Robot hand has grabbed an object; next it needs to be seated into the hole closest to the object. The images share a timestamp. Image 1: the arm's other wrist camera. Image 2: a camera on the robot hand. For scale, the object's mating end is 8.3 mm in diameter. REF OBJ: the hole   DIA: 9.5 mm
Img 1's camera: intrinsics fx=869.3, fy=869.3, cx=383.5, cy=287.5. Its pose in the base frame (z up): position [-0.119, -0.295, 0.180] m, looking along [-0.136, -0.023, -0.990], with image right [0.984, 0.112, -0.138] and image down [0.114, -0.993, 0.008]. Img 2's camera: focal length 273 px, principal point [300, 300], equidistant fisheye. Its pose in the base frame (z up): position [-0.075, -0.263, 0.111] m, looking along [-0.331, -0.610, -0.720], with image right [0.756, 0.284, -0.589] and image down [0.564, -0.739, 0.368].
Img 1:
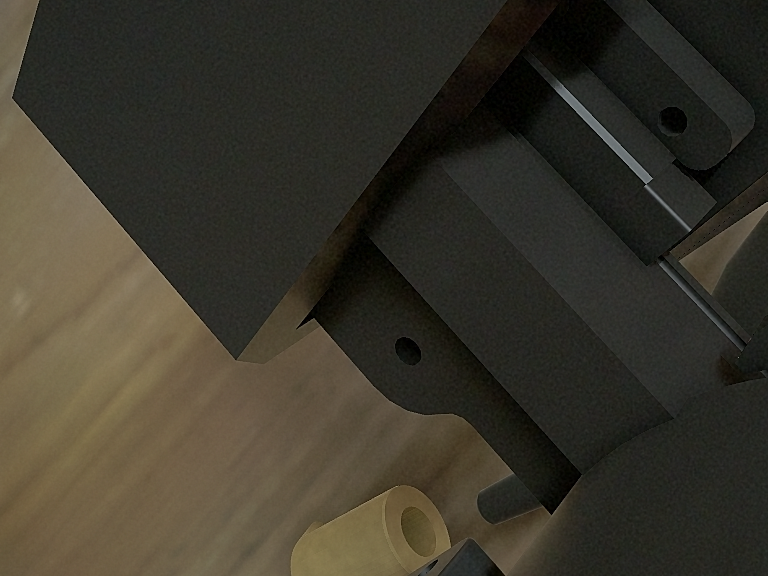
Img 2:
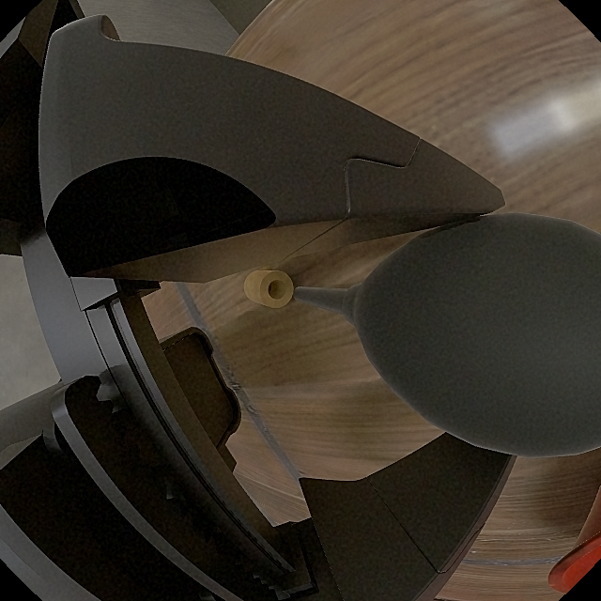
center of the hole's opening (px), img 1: [418, 531]
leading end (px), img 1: [484, 509]
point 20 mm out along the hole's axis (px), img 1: [503, 489]
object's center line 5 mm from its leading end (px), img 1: [507, 498]
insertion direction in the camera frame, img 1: [-0.71, 0.50, 0.49]
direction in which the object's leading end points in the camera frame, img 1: [-0.76, 0.49, 0.43]
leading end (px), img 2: [298, 293]
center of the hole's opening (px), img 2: [277, 289]
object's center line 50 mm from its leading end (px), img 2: [384, 307]
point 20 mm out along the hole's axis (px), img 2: [296, 292]
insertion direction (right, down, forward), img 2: [-0.48, -0.11, 0.87]
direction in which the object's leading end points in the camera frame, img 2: [-0.55, -0.11, 0.83]
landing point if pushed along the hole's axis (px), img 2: [286, 291]
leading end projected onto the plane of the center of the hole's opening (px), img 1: [437, 532]
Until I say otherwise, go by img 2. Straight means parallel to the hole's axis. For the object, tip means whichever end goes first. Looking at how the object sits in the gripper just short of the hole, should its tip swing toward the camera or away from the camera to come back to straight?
Its tip should swing 4° away from the camera.
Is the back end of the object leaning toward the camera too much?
No
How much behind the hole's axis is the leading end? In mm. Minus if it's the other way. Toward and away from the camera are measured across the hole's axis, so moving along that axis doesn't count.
5.5
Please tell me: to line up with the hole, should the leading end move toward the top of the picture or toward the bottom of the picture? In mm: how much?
up, 0.2 mm
